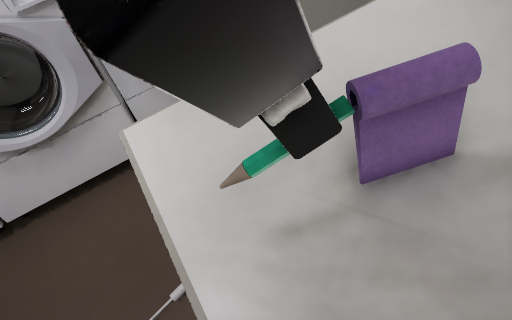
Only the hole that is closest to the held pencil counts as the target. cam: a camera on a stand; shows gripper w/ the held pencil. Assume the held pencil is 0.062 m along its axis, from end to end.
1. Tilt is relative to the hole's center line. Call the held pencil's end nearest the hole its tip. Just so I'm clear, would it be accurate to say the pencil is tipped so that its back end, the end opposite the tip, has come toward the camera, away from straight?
No
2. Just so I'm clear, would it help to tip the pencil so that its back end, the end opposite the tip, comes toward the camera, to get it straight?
Yes
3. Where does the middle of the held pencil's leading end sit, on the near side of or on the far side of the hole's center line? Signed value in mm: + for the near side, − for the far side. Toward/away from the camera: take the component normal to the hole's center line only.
-0.4
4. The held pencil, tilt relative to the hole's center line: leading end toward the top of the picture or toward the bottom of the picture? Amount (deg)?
15 deg up
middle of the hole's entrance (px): x=353, y=101
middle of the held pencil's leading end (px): x=349, y=103
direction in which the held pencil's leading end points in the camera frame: [0.82, -0.53, -0.21]
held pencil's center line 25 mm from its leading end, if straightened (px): x=287, y=124
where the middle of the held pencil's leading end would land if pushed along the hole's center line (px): x=353, y=102
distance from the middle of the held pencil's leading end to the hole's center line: 0.5 mm
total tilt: 18 deg
